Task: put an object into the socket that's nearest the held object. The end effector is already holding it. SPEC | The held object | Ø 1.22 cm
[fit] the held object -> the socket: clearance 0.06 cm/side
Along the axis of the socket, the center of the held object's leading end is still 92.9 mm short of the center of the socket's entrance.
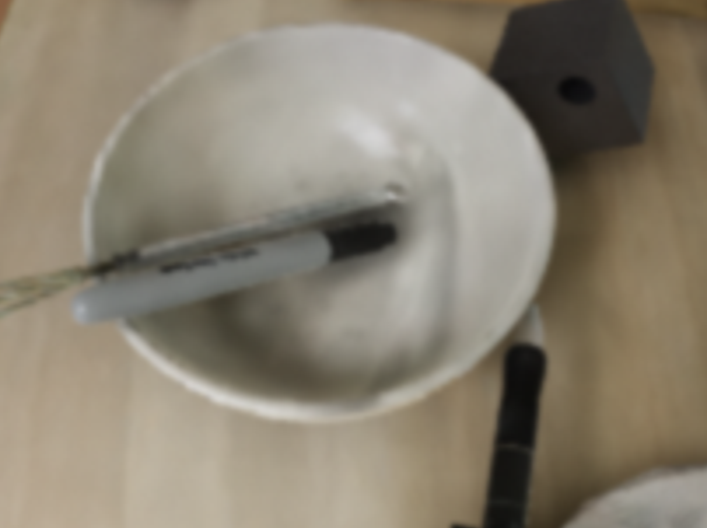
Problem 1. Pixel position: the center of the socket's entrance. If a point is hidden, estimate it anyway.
(576, 91)
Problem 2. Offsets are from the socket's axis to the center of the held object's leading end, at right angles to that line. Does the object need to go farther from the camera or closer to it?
Farther from the camera, by 4 mm.
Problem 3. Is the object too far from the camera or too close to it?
Too close to the camera, by 4 mm.
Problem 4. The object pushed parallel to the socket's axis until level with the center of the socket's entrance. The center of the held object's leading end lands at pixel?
(582, 83)
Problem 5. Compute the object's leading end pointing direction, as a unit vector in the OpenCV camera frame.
[0.11, -0.87, 0.47]
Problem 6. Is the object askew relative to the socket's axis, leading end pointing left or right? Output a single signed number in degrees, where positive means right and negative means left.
-4
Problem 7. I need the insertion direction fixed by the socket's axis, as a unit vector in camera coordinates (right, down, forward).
[0.17, -0.87, 0.47]
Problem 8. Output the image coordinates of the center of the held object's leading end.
(533, 305)
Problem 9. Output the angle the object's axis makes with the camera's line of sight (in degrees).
59
